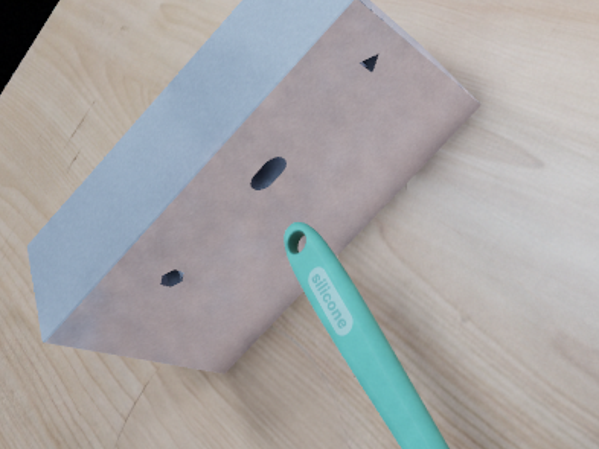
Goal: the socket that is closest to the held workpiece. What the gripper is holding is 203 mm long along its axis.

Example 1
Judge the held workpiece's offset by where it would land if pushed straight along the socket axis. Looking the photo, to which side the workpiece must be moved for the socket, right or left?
Right
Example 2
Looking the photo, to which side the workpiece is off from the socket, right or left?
Left
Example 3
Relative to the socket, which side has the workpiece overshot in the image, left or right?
Left
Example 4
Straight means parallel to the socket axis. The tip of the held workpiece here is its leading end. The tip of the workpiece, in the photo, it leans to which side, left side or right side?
left
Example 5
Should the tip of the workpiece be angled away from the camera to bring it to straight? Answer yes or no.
yes
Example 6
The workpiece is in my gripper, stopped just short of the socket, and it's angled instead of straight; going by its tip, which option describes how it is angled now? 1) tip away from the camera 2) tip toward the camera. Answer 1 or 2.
2
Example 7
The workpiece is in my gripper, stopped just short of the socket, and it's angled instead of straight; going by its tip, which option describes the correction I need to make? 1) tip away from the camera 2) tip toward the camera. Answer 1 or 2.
1
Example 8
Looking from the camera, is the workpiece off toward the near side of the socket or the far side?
Near side
